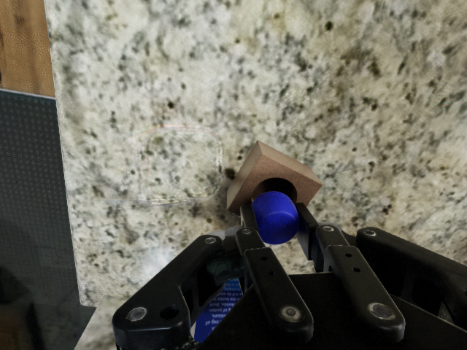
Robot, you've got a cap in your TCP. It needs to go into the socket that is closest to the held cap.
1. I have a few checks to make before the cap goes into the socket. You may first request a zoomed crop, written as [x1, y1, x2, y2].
[210, 170, 310, 270]
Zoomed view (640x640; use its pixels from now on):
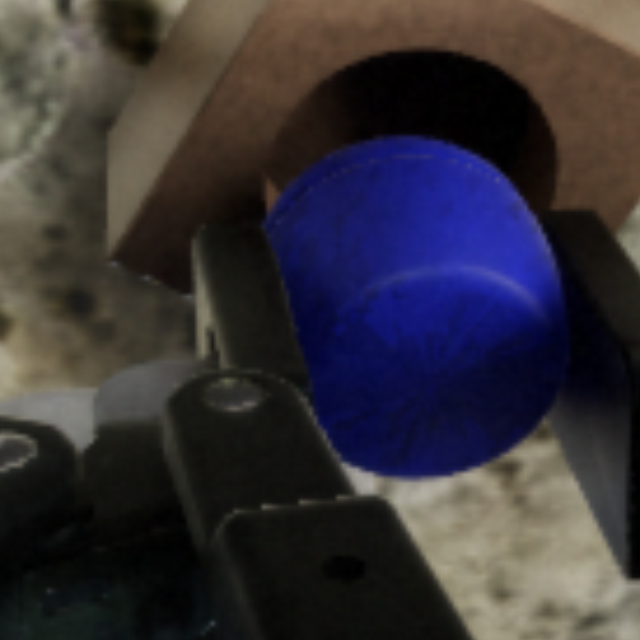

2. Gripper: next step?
Move the cap 4 mm right and 6 mm to the near side. Then push it straight in.

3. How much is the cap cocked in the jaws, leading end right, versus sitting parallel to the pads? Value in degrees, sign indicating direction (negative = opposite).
0.9
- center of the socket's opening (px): (411, 181)
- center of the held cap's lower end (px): (390, 247)
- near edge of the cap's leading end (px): (355, 136)
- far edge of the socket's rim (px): (446, 298)
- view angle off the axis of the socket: 31.6 deg
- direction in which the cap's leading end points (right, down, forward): [-0.02, -0.43, 0.90]
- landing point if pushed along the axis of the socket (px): (386, 234)
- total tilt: 1.1 deg
